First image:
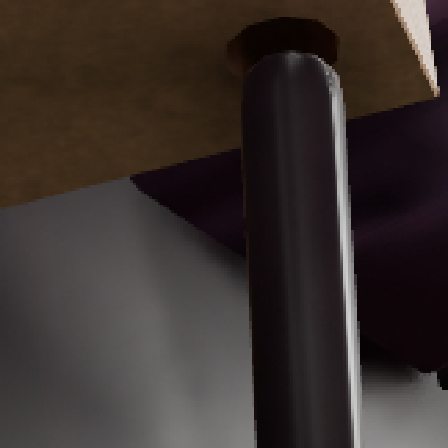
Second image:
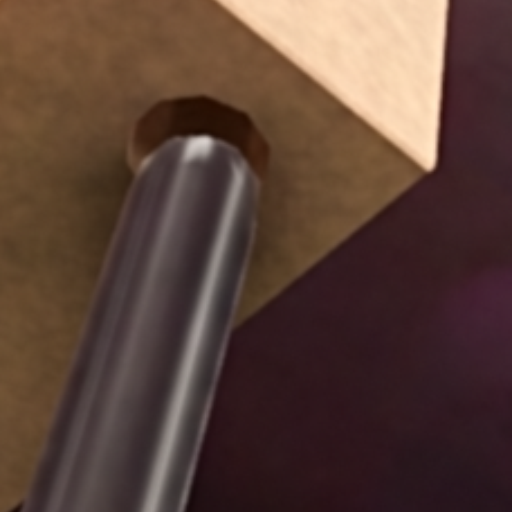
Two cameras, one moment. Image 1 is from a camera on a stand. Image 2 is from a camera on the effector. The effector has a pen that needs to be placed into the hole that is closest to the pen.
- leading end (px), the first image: (289,75)
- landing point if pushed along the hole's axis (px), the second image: (206,157)
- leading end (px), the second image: (203,176)
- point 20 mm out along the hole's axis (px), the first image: (309,247)

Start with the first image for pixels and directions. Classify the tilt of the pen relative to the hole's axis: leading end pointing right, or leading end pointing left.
right

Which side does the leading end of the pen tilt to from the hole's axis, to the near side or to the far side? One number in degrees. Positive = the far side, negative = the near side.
1
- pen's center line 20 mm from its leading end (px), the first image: (300,271)
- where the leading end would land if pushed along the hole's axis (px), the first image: (286,54)
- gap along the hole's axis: 2.1 mm
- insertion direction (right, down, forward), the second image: [0.11, -0.54, 0.84]
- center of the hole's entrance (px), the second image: (198,155)
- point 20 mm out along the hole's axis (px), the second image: (157,347)

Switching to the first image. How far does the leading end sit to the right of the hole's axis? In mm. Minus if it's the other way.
0.4
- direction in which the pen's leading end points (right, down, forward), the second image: [0.17, -0.56, 0.81]
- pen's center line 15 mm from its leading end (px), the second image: (158,323)
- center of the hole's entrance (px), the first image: (282,52)
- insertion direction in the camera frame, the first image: [-0.12, -0.81, 0.58]
